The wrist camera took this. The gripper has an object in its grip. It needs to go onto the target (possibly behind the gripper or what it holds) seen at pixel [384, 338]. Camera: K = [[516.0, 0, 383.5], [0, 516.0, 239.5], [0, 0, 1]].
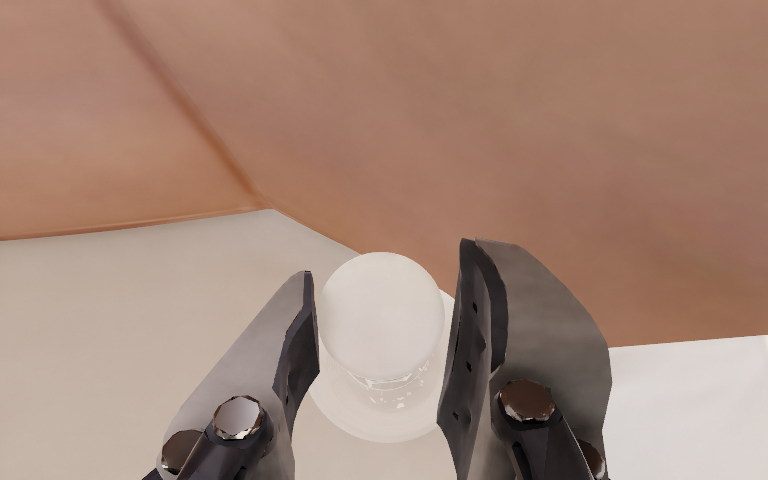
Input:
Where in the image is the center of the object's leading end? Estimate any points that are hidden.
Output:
(381, 320)

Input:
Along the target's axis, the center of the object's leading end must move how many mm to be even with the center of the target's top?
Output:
Unclear when looking along the axis: roughly 0 to 12 mm. A look from the side would help.

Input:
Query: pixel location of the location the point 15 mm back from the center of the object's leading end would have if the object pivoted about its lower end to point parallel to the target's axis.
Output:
(380, 313)

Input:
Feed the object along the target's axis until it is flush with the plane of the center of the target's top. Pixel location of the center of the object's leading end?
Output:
(381, 323)

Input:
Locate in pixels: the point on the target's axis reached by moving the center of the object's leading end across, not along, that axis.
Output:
(384, 336)

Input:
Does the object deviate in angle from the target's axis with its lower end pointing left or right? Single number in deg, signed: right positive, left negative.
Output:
0

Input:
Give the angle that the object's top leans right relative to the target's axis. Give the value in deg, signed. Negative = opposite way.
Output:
0

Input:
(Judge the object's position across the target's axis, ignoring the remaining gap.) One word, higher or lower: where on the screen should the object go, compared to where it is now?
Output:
lower

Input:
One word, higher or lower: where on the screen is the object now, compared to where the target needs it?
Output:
higher

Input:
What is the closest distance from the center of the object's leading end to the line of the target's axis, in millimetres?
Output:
5

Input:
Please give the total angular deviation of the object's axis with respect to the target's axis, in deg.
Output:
1
